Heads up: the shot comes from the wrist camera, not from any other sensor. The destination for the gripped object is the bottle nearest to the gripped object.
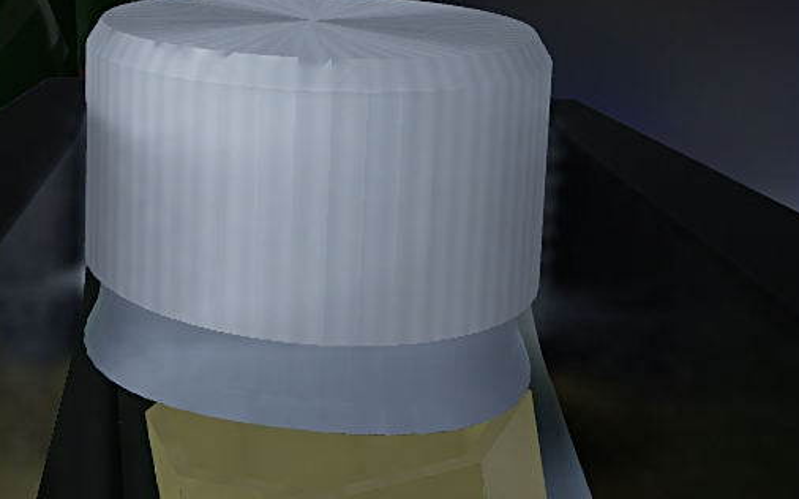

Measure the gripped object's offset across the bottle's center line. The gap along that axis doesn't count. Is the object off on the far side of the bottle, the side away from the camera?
Yes
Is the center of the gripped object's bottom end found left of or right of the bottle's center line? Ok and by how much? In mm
1.3 mm left
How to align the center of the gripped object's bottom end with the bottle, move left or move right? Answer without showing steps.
right
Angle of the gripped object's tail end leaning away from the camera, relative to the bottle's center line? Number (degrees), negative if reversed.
-1
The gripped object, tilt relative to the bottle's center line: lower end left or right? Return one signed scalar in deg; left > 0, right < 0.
11
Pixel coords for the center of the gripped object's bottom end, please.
(301, 329)
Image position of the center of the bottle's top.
(329, 401)
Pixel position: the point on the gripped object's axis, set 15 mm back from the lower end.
(307, 156)
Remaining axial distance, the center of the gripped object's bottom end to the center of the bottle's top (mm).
5.4 mm
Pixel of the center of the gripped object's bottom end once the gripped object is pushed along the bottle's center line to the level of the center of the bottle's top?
(311, 390)
